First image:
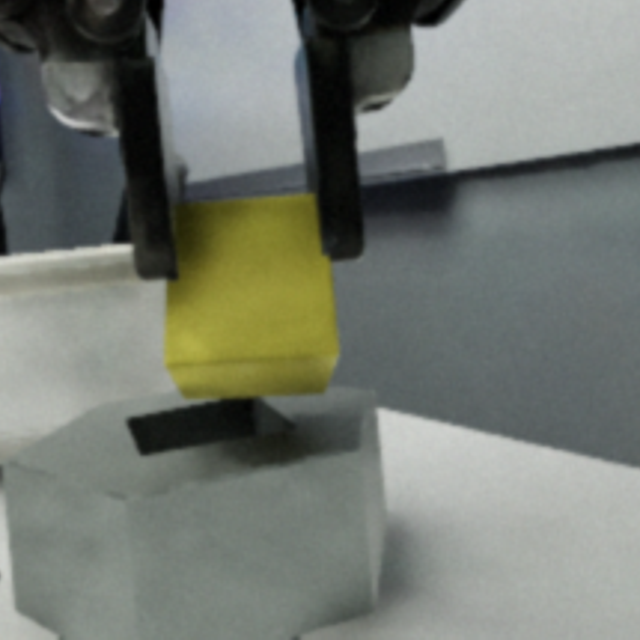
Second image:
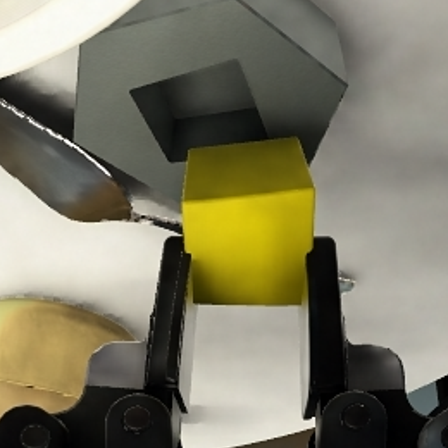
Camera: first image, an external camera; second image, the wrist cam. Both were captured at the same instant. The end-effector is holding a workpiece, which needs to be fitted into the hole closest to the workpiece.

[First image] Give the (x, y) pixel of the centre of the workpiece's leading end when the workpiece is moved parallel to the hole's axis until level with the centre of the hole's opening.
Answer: (259, 441)
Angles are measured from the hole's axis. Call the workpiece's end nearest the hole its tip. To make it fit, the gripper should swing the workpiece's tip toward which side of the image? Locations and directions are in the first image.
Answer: Right
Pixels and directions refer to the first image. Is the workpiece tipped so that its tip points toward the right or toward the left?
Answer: Its tip points toward the left.
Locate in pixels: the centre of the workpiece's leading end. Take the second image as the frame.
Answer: (244, 193)
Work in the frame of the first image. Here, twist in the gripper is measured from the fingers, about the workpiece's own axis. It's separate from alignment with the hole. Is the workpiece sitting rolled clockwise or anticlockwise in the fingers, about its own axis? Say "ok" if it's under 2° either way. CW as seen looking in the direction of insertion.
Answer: ok
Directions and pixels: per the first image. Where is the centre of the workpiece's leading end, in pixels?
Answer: (253, 381)
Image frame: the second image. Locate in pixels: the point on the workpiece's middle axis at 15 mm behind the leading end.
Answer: (246, 222)
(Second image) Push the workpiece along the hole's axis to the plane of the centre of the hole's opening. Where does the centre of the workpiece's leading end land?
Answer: (244, 163)
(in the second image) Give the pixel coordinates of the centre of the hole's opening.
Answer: (201, 118)
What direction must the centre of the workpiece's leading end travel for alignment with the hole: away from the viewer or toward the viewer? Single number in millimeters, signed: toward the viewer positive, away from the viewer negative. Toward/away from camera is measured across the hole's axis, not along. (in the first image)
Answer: -17.8
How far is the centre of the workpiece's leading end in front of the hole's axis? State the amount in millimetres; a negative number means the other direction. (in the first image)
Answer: 17.8
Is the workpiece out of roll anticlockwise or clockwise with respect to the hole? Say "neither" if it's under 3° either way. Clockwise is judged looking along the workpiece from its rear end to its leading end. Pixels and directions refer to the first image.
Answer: Clockwise
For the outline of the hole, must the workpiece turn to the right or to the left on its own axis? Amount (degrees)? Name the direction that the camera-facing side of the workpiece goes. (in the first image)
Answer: 15.5° right
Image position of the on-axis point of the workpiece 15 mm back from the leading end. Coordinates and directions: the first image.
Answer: (251, 299)
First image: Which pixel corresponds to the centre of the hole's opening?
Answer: (205, 421)
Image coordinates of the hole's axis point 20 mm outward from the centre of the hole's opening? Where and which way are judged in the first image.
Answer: (196, 320)
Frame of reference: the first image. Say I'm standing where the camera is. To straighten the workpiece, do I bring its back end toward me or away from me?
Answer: Toward
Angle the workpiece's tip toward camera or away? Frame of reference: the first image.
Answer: away
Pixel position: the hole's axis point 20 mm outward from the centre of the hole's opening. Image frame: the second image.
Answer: (196, 180)
